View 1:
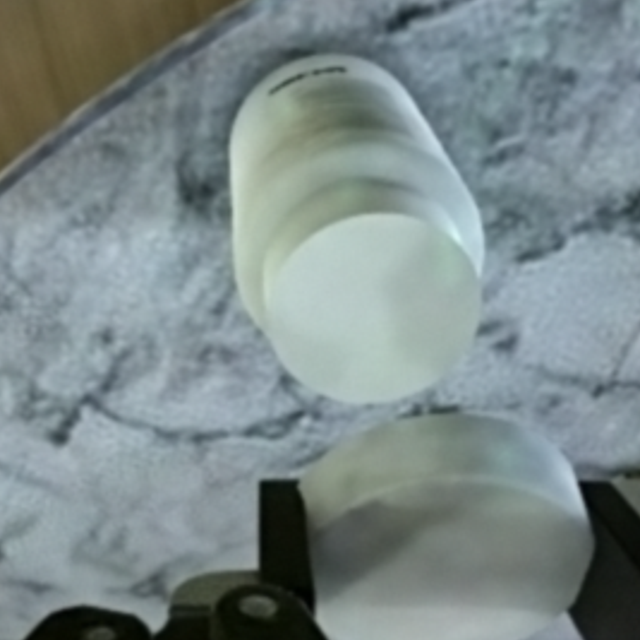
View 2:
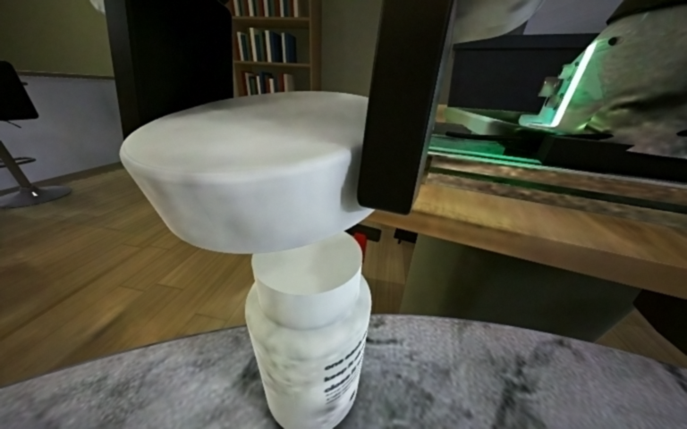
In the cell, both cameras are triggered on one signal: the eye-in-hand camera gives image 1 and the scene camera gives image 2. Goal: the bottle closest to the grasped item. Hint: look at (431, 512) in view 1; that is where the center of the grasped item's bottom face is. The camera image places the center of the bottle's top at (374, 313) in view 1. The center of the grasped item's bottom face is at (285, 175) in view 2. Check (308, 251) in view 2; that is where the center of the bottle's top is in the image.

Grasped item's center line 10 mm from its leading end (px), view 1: (441, 563)
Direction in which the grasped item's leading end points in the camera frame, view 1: [-0.01, -0.63, 0.78]
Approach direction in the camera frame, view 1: [-0.03, -0.47, 0.88]
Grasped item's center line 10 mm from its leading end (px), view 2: (275, 130)
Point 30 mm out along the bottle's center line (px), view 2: (306, 175)
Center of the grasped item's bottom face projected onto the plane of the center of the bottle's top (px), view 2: (294, 288)
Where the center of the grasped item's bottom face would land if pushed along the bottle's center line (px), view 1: (395, 391)
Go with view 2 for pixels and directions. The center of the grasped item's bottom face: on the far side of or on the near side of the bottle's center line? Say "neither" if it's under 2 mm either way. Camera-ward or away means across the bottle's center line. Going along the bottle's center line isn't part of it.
Near side
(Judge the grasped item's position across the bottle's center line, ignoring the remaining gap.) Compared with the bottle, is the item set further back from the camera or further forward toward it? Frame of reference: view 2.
Further forward
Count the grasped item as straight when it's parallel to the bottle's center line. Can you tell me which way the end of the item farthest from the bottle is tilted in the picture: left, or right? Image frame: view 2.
Left
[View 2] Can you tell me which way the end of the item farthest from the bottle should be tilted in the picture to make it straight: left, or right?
Right
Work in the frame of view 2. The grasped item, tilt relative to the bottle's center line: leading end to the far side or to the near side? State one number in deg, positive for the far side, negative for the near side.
9
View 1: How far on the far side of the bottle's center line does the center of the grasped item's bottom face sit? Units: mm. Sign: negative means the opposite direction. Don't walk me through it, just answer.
18.1
